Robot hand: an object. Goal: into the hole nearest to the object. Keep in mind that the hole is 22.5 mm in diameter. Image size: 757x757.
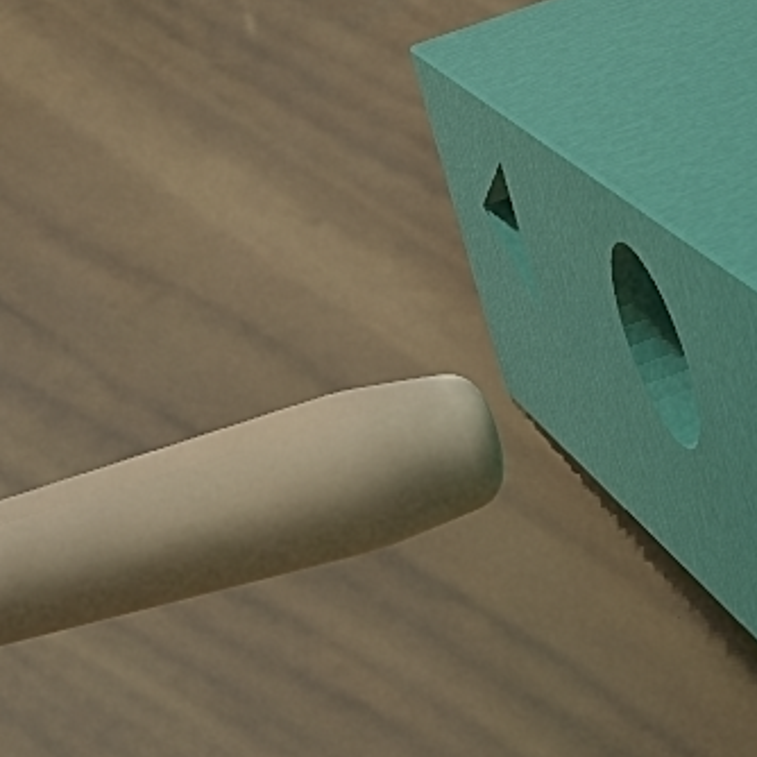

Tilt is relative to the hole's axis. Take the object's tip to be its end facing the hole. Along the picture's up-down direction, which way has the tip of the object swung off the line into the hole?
Downward
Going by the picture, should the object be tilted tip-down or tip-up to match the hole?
tip-up
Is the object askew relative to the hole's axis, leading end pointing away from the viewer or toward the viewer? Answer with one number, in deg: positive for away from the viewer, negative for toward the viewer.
1
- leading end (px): (490, 432)
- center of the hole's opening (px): (654, 345)
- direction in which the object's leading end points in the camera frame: [0.95, -0.27, 0.14]
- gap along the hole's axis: 18.7 mm
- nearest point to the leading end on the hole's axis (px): (485, 404)
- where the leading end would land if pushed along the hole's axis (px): (658, 373)
